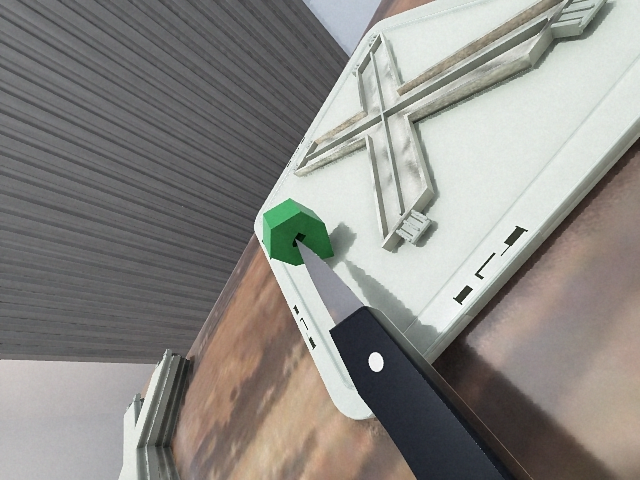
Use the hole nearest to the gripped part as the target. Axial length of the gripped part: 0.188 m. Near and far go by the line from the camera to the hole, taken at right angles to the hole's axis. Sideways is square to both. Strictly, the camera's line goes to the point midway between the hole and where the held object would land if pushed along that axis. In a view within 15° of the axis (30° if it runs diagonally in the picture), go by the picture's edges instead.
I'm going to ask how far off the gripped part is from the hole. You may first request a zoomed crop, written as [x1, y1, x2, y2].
[250, 200, 350, 300]
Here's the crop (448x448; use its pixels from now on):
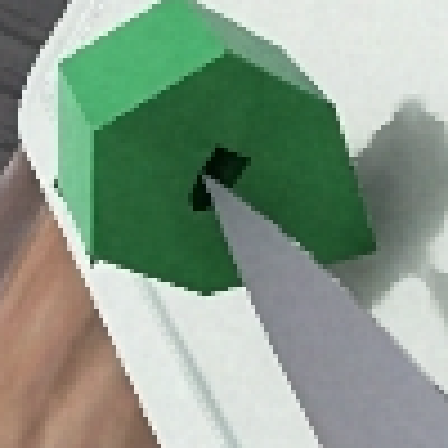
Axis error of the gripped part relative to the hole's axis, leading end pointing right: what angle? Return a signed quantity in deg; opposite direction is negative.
-1
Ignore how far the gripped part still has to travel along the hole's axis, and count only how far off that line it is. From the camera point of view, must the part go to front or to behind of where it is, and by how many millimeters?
To behind, 2.4 mm
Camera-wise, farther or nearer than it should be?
Nearer
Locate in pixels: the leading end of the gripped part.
(204, 174)
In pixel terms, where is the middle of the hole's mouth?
(214, 182)
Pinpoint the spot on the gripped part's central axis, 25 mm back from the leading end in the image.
(271, 274)
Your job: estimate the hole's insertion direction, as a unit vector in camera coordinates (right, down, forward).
[-0.40, -0.50, 0.77]
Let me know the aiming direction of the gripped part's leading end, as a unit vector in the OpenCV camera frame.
[-0.41, -0.49, 0.77]
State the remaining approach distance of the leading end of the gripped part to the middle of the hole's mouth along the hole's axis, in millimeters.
0.4 mm
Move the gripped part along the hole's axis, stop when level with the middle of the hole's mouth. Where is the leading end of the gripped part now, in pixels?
(203, 173)
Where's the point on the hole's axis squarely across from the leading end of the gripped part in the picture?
(215, 183)
